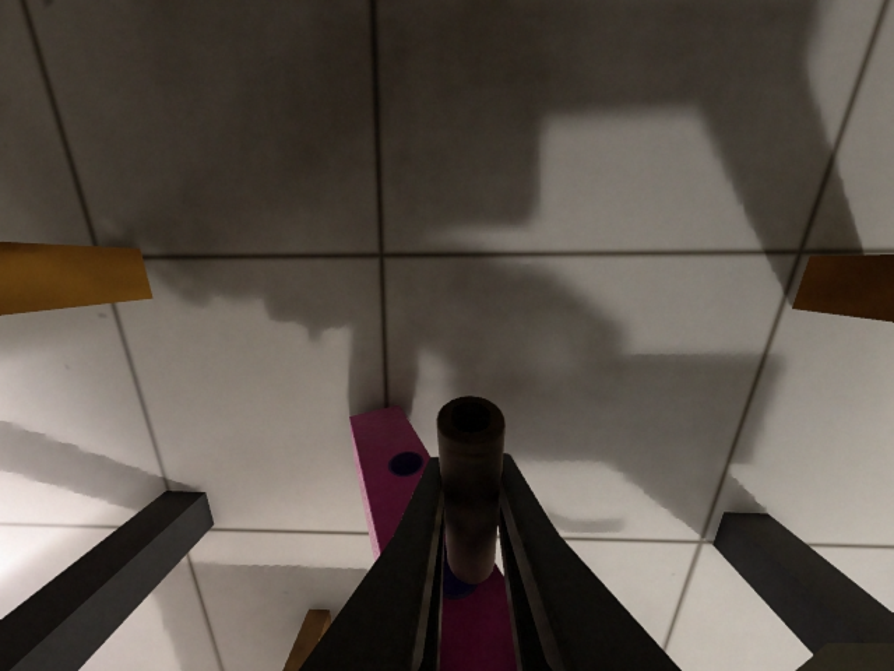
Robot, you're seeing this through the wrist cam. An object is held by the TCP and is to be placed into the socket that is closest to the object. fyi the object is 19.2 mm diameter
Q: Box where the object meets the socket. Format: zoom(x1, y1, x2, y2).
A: zoom(360, 401, 630, 671)
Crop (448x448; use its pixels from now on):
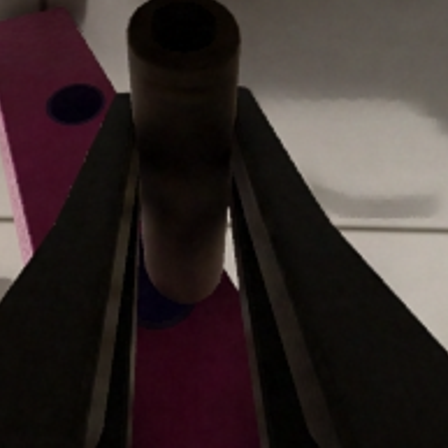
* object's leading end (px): x=183, y=255
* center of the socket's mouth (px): x=155, y=275
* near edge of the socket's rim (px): x=154, y=322
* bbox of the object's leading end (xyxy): [144, 211, 223, 306]
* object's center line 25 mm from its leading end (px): x=183, y=196
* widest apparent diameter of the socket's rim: 87 px
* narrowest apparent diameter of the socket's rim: 79 px
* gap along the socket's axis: 8.1 mm
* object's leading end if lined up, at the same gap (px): x=155, y=250
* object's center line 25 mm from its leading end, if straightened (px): x=184, y=172
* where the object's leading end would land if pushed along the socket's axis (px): x=183, y=280
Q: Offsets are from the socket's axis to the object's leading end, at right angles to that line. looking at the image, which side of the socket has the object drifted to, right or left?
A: right
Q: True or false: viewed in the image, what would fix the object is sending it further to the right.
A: False
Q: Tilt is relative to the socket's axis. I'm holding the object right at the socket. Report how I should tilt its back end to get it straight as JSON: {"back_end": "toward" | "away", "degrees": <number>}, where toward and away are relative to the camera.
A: {"back_end": "away", "degrees": 13}
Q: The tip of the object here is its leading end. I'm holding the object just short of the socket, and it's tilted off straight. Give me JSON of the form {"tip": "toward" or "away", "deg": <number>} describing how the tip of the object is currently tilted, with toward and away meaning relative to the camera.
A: {"tip": "away", "deg": 13}
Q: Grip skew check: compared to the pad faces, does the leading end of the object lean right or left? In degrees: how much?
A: 0°
